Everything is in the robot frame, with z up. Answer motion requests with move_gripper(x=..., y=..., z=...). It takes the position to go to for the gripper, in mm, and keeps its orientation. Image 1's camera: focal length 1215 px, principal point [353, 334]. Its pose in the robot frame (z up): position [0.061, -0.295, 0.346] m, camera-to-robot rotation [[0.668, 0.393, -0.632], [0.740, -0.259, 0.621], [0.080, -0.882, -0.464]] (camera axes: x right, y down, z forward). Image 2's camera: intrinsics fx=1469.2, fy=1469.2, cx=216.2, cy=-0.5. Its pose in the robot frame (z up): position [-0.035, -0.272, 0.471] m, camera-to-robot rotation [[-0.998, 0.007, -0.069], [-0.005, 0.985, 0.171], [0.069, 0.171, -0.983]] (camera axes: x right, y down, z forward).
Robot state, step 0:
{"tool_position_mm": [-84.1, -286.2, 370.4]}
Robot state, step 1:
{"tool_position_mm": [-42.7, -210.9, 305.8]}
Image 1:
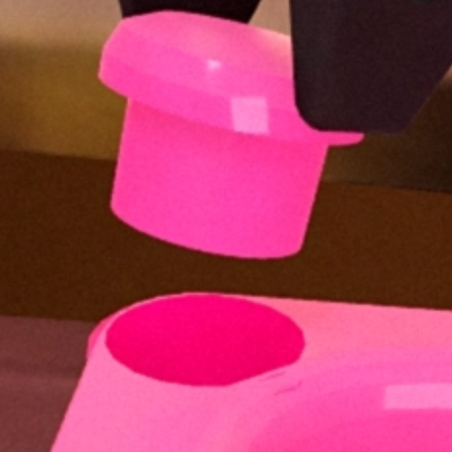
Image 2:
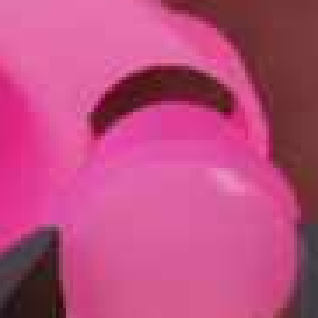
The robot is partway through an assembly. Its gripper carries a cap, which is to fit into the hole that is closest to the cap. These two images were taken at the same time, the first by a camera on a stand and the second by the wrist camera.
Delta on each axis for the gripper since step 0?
[41.4, 75.3, -64.6]
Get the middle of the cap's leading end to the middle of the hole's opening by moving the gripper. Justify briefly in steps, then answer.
Now at [-42.7, -210.9, 305.8]
Move by [0.1, 0.1, -15.0]
x: -42.7 + 0.1 = -42.6
y: -210.9 + 0.1 = -210.8
z: 305.8 - 15.0 = 290.8
=> move_gripper(x=-42.6, y=-210.8, z=290.8)
